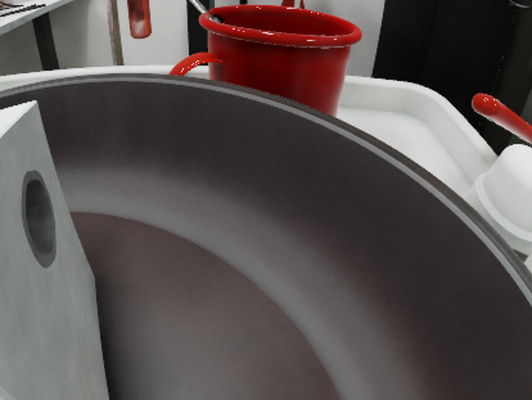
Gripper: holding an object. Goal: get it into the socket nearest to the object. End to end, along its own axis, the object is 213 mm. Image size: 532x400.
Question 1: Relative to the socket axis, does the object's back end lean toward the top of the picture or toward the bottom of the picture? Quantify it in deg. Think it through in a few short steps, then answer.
Leading end at (478, 101)
50 mm back along its center line: (514, 124)
If it were straight, that would be at (507, 94)
The difference has a component of 30.3 px toward the bottom of the picture
At about 1.63 px/mm, that's 30.3 / 1.63 = 18.6 mm
Its back end leans asin(18.6 / 50) = 22° that way, so its leading end points toward the top of the picture
Answer: 22° down
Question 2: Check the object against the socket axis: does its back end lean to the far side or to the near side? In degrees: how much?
2° to the near side
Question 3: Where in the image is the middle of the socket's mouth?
(40, 216)
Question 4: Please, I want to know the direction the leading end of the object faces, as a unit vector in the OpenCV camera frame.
[-0.96, -0.15, -0.22]
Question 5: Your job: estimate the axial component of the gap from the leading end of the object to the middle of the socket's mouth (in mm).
189.8
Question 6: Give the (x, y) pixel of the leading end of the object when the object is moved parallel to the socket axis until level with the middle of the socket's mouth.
(37, 205)
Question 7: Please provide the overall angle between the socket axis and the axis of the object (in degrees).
22
